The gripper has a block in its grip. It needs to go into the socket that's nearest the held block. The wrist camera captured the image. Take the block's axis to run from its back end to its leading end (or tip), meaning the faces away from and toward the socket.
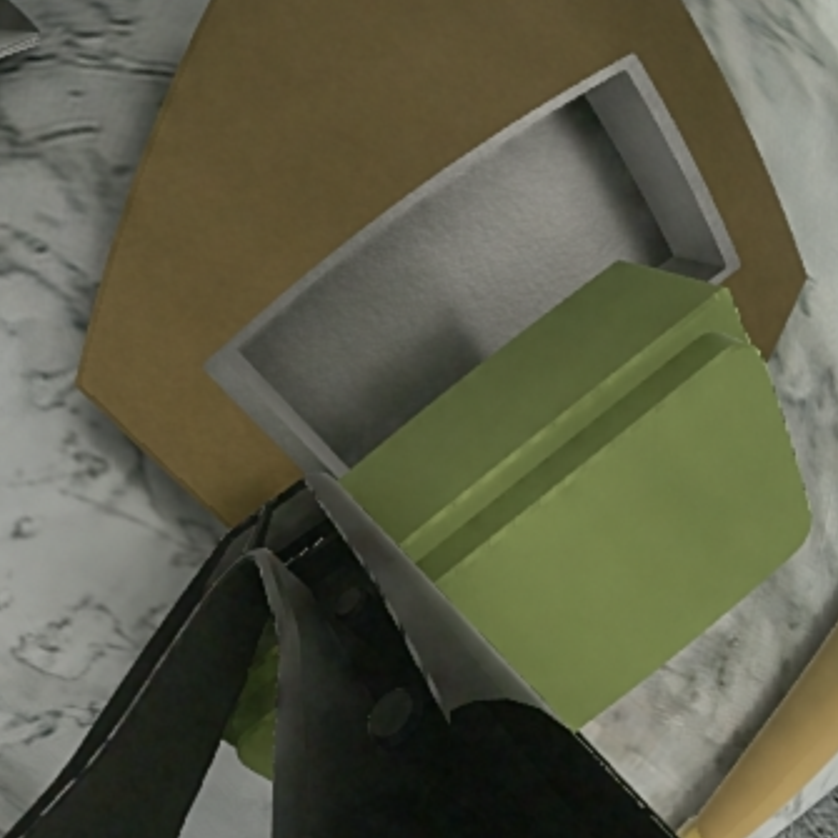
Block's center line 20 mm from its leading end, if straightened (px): (545, 617)
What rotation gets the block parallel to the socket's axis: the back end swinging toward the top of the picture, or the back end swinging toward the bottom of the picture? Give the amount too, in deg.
Up, 1 degree
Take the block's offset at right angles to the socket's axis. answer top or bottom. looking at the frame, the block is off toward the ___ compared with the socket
bottom
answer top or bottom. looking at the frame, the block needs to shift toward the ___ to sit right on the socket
top
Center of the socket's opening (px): (507, 294)
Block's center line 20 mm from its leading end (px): (545, 619)
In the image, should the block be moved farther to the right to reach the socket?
Yes
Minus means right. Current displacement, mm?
8 mm
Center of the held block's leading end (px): (476, 522)
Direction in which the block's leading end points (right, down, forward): [-0.27, -0.51, 0.81]
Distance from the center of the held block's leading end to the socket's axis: 26 mm
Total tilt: 1 degree
